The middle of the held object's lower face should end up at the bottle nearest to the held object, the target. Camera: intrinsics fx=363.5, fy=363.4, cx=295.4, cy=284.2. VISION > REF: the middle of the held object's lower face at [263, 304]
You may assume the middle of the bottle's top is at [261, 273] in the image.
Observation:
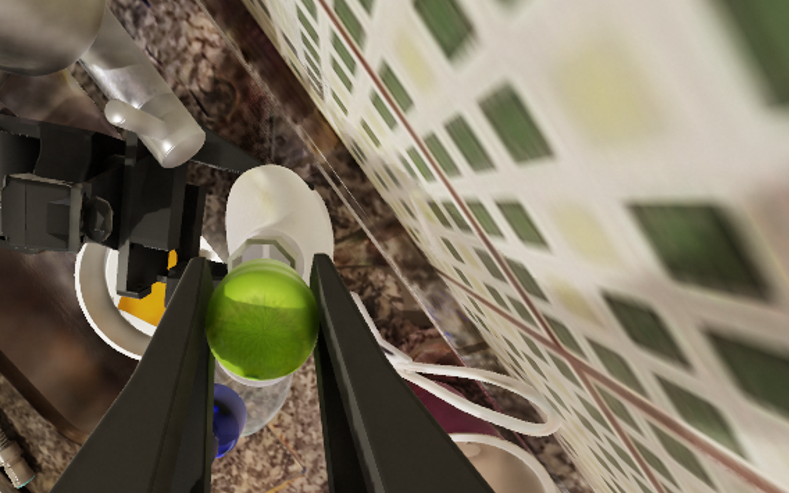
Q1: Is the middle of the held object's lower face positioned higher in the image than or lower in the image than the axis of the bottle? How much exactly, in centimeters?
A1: Lower, 0.8 cm

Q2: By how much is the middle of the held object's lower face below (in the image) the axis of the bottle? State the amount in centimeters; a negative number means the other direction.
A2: 0.8

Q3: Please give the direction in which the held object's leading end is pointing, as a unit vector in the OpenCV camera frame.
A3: [-0.09, -0.15, 0.98]

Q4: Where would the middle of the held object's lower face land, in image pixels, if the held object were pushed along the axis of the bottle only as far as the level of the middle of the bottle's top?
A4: [266, 300]

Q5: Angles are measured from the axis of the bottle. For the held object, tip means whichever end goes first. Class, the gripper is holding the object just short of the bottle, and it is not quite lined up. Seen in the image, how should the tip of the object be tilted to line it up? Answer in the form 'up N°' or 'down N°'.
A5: up 4°

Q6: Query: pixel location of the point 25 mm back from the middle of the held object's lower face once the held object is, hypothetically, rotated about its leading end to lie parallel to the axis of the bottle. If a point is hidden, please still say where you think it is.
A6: [242, 336]

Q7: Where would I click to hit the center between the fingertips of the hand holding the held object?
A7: [261, 267]

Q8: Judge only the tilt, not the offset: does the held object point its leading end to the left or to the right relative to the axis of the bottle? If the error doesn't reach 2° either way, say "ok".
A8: Left

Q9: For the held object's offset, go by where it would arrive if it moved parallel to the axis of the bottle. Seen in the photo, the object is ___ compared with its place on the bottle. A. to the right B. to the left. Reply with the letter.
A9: A

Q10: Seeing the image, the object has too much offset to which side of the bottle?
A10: The right
